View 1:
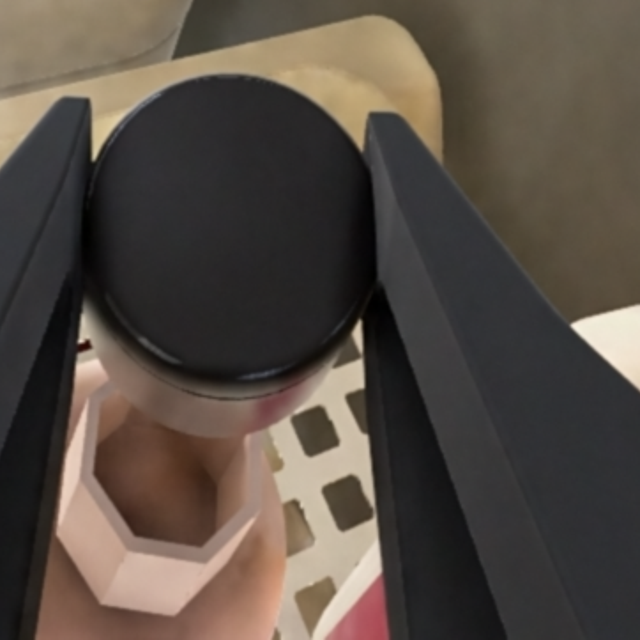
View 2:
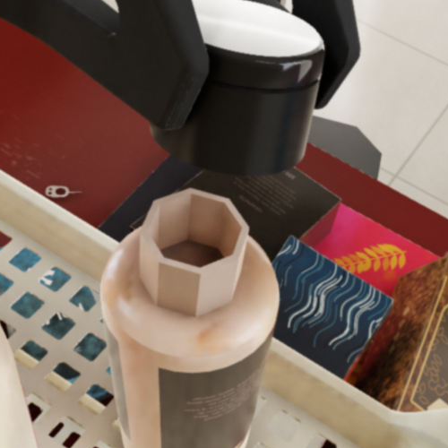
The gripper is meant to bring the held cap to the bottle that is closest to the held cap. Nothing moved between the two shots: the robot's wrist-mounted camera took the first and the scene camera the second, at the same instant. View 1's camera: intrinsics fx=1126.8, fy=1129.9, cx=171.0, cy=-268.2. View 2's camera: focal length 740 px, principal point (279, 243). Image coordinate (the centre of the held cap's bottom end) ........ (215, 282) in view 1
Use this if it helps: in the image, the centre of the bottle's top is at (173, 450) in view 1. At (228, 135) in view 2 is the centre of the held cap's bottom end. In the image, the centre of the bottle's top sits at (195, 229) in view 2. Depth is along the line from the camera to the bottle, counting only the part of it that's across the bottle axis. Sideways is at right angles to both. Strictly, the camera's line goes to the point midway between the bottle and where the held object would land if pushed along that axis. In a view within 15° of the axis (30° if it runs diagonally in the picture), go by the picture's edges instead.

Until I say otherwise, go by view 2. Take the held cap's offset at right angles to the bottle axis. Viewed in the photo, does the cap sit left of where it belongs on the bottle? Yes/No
No
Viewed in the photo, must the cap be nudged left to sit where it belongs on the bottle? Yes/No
Yes
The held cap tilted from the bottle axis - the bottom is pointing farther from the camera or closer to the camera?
Closer
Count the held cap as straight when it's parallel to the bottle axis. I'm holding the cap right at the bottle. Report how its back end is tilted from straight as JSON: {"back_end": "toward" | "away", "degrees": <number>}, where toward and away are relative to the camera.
{"back_end": "away", "degrees": 17}
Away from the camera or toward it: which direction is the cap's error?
Toward the camera.
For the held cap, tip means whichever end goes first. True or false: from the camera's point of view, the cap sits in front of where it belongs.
True
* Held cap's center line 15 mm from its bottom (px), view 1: (219, 232)
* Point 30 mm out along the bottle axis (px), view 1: (240, 317)
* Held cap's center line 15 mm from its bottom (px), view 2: (243, 50)
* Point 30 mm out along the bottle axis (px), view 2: (206, 118)
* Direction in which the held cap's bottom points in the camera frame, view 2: [-0.19, 0.81, 0.56]
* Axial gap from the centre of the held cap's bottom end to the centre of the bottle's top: 28.7 mm
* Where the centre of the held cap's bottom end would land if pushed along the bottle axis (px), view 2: (214, 238)
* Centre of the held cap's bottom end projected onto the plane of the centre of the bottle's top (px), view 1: (156, 411)
